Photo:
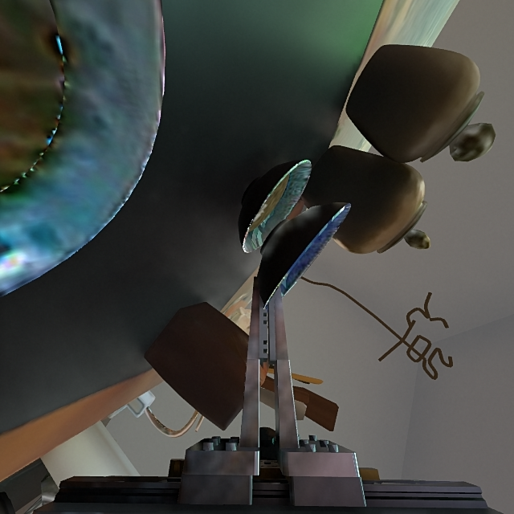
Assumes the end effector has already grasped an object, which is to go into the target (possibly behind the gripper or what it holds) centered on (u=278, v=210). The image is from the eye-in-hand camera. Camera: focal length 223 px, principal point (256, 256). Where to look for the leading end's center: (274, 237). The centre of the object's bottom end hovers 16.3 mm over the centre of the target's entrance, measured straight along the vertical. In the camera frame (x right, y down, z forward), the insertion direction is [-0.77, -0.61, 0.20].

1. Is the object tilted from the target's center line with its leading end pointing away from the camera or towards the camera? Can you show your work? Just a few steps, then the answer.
If it were straight, the object would be seen about 79° from end-on
It's seen about 75° from end-on
Its back end leans 79 - 75 = 4° towards the camera, so its leading end points away from the camera
So: Away

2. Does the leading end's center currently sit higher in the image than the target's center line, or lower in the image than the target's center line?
Lower

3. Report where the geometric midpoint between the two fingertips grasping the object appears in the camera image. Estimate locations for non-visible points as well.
(266, 282)

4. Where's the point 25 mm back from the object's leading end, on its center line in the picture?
(304, 260)

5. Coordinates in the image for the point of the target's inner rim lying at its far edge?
(285, 218)

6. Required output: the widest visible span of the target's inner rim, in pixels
105 px

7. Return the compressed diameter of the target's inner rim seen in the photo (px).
26 px

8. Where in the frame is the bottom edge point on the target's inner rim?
(249, 251)

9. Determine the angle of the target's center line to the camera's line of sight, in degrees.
76°

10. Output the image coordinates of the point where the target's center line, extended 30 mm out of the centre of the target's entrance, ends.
(308, 232)

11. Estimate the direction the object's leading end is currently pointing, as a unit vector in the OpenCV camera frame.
[-0.75, -0.61, 0.27]

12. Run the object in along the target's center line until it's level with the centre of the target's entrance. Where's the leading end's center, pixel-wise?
(255, 223)
